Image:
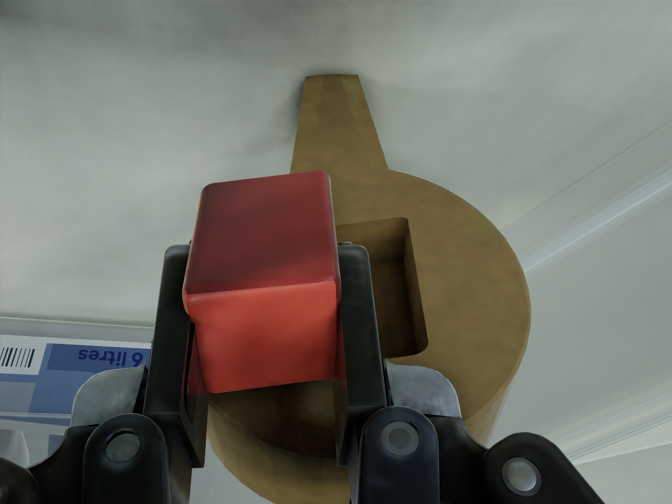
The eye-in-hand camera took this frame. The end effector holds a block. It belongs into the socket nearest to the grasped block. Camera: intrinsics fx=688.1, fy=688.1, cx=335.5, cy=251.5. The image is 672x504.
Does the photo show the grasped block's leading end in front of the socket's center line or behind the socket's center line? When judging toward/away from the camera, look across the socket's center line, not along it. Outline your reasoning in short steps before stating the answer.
Leading end at [274, 326], socket at [349, 286]
Gap along the axis ≈ 5.4 mm
Pushed straight in, it lands at [276, 340]
Its miss has a component of 49.8 px toward the viewer
Scale that way ≈ 3.57 px/mm
Offset = 49.8 / 3.57 = 13.9 mm
Answer: In front
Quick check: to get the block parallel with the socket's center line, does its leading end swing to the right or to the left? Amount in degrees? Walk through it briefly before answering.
Leading end at [274, 326]
20 mm back along its center line: [266, 254]
If it were straight, that would be at [267, 268]
The difference has a component of 0.9 px to the left
At about 5.11 px/mm, that's 0.9 / 5.11 = 0.2 mm
Its rear end leans asin(0.2 / 20) = 1° that way, so its leading end points to the right
Answer: 1° left
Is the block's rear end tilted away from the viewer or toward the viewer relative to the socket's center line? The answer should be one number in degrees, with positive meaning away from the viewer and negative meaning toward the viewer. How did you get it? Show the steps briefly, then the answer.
Leading end at [274, 326]
20 mm back along its center line: [266, 254]
If it were straight, that would be at [267, 268]
The difference has a component of 15.0 px away from the viewer
At about 3.93 px/mm, that's 15.0 / 3.93 = 3.8 mm
Its rear end leans asin(3.8 / 20) = 11° that way, so its leading end points toward the viewer
Answer: 11
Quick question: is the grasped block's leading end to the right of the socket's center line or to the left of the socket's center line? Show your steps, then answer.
Leading end at [274, 326], socket at [349, 286]
Gap along the axis ≈ 5.4 mm
Pushed straight in, it lands at [276, 340]
Its miss has a component of 75.1 px to the left
Scale that way ≈ 4.36 px/mm
Offset = 75.1 / 4.36 = 17.2 mm
Answer: Left
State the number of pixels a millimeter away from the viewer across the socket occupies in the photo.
3.4
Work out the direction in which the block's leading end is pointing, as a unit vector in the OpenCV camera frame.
[0.02, 0.78, 0.63]
